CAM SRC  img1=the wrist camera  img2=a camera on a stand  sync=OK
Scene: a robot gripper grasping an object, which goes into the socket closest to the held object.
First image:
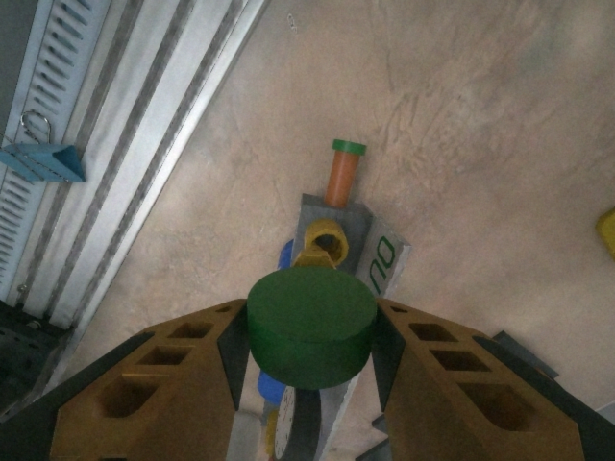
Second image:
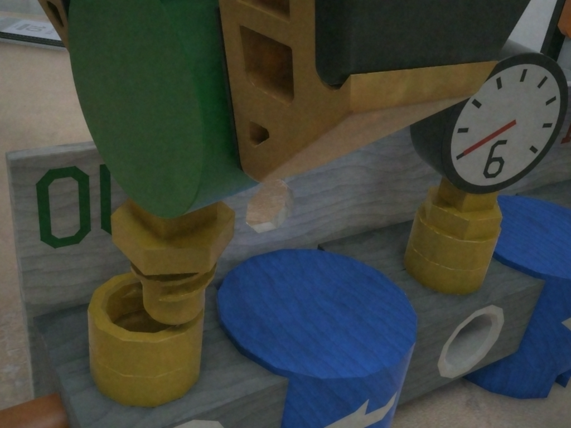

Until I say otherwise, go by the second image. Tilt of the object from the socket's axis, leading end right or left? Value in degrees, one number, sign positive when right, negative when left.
+2

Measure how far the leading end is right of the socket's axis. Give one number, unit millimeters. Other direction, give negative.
+6.5

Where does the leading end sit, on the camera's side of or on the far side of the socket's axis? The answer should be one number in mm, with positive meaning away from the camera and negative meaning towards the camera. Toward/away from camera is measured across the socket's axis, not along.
-6.0

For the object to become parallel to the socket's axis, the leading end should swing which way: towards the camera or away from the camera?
Towards

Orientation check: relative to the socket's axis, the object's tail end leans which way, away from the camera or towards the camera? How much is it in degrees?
Towards, 6°
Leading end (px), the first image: (314, 254)
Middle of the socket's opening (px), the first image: (326, 249)
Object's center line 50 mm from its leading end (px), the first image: (311, 300)
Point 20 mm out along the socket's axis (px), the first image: (329, 265)
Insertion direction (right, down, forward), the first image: [-0.02, -0.38, 0.93]
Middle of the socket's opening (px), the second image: (148, 302)
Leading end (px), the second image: (174, 305)
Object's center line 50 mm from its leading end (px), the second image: (174, 130)
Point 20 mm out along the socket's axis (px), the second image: (149, 238)
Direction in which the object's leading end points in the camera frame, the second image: [-0.10, 0.80, 0.59]
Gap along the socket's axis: 3.9 mm
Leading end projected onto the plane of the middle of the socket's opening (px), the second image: (173, 318)
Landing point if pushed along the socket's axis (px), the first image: (313, 252)

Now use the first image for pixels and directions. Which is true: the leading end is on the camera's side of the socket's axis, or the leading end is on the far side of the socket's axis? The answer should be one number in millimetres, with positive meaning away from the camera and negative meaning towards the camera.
+0.5

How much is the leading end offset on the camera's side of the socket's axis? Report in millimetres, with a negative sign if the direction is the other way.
-0.5
